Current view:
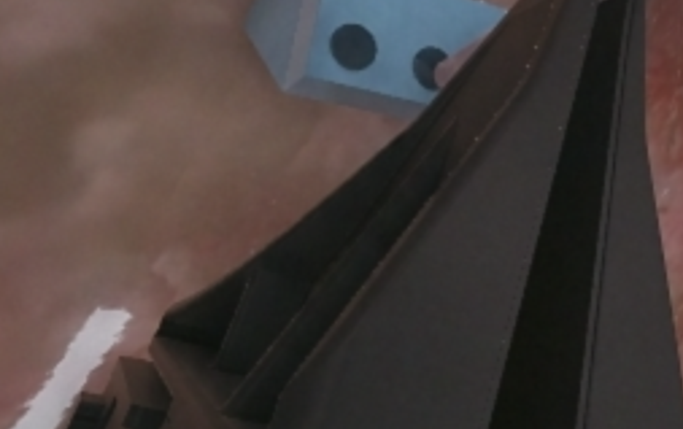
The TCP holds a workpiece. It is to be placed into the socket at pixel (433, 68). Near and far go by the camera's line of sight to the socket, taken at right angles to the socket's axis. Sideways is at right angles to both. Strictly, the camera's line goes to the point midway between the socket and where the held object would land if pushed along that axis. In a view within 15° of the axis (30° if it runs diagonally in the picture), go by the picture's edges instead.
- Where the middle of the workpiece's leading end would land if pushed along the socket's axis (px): (415, 90)
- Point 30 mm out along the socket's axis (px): (499, 35)
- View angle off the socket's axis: 31.0 deg
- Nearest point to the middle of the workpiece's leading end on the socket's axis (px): (458, 55)

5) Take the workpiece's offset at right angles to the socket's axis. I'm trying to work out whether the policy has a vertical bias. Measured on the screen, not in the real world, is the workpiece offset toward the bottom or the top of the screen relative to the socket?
Bottom

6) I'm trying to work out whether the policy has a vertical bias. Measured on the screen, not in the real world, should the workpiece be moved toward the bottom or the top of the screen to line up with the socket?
Top

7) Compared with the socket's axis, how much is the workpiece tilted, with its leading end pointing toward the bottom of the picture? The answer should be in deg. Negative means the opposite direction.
+4.4

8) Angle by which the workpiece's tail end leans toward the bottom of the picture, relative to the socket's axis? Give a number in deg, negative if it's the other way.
-4.4

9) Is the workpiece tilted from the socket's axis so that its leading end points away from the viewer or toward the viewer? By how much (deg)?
Unclear from this view: somewhere between 17.0 deg toward and 12.0 deg away. I'd look again from closer, or from another side.
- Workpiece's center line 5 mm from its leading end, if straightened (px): (451, 74)
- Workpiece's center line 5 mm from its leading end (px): (452, 72)

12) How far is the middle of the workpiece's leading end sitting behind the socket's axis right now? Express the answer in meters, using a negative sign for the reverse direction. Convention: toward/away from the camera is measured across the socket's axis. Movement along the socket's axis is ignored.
-0.007

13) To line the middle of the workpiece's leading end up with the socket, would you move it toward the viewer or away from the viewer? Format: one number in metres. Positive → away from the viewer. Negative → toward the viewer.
+0.007
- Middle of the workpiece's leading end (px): (440, 79)
